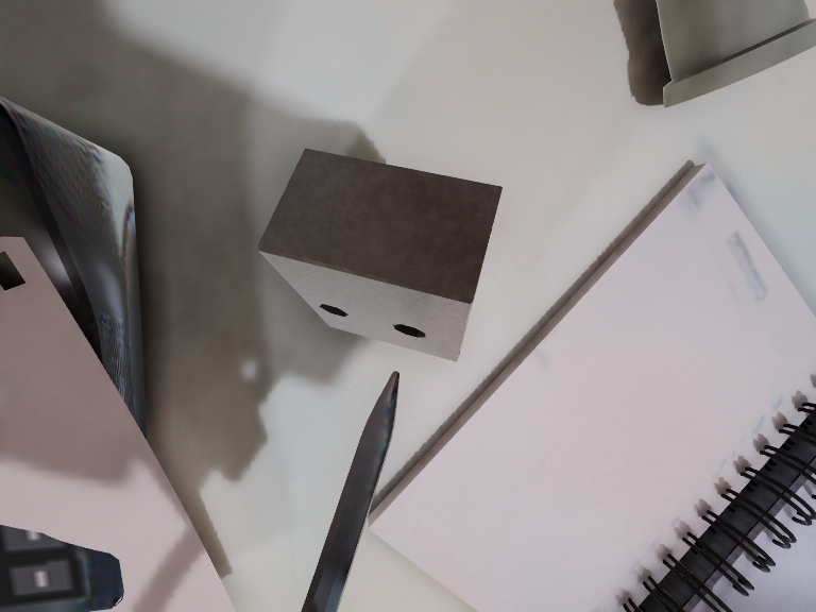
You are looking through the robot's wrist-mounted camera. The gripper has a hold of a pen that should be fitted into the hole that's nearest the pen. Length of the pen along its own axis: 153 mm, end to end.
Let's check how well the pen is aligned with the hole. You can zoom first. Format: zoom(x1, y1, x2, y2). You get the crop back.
zoom(320, 320, 500, 500)
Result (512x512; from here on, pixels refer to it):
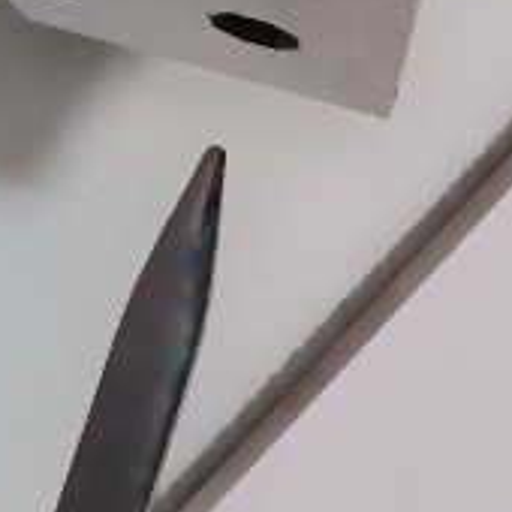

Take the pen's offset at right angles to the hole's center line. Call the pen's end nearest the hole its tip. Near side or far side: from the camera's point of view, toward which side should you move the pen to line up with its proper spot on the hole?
Near side
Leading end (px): [218, 145]
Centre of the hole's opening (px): [254, 32]
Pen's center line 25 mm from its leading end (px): [130, 429]
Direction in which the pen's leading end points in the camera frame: [0.29, -0.92, 0.27]
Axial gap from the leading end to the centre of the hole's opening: 10 mm
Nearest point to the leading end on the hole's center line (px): [220, 140]
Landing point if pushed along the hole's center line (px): [251, 40]
